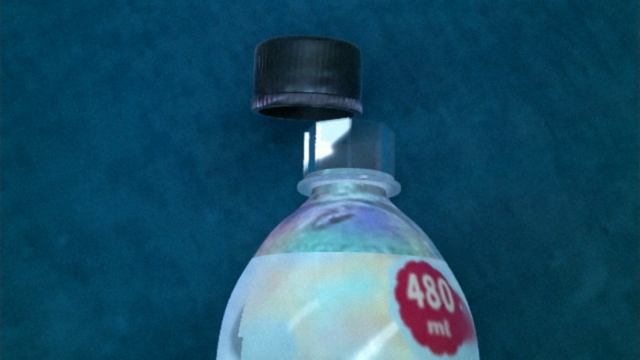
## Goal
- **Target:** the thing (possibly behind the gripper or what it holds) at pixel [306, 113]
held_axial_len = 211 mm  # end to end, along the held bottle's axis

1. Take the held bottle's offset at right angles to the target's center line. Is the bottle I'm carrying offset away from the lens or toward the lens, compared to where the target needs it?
It's offset away from the lens.
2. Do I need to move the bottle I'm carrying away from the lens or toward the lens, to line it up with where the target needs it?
I need to move it toward the lens.
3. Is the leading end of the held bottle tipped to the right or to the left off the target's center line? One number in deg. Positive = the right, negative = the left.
0
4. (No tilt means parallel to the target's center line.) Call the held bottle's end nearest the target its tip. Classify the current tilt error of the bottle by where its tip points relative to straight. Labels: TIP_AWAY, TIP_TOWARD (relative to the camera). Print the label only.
TIP_AWAY
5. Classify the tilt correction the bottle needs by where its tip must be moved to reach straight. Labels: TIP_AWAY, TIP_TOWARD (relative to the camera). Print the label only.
TIP_TOWARD
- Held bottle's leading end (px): [349, 132]
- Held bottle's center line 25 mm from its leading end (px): [348, 217]
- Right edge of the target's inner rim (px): [355, 115]
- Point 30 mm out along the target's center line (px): [303, 219]
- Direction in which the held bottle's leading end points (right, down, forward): [0.02, -0.97, 0.24]
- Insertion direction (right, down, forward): [0.03, -1.00, 0.03]
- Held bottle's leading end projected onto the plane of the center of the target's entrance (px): [349, 117]
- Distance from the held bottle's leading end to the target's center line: 13.3 mm
